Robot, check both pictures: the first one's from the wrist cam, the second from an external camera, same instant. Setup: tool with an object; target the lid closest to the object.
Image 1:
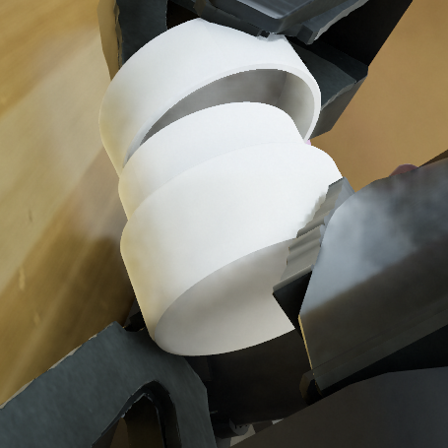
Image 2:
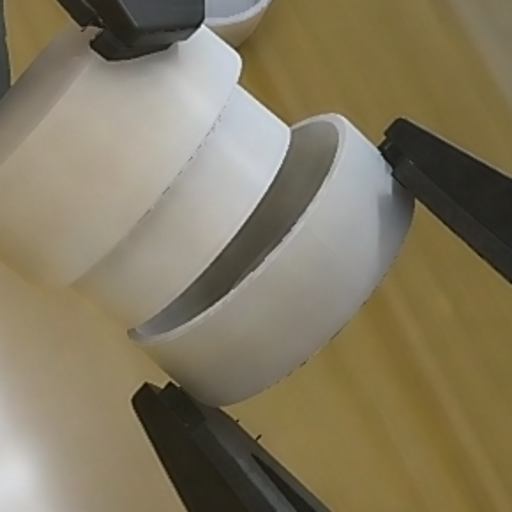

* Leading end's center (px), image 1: (210, 167)
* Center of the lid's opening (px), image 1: (226, 145)
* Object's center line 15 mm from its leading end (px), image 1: (245, 248)
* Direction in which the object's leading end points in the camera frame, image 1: [-0.37, -0.82, 0.43]
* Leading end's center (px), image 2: (201, 226)
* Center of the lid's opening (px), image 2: (234, 226)
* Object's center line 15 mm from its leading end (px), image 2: (98, 140)
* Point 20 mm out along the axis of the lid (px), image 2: (103, 104)
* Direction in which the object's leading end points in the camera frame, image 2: [0.77, 0.63, 0.14]
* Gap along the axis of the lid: 1.8 mm
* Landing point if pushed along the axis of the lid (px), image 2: (213, 237)
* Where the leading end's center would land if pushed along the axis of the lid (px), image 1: (205, 158)
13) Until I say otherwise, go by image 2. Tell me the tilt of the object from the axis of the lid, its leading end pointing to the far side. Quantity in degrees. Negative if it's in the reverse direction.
-4
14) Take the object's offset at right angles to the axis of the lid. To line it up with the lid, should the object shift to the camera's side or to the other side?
the camera's side
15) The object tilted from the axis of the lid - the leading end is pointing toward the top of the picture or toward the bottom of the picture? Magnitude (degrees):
3° up
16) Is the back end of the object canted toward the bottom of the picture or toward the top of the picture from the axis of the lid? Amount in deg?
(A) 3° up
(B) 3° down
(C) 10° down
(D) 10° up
B
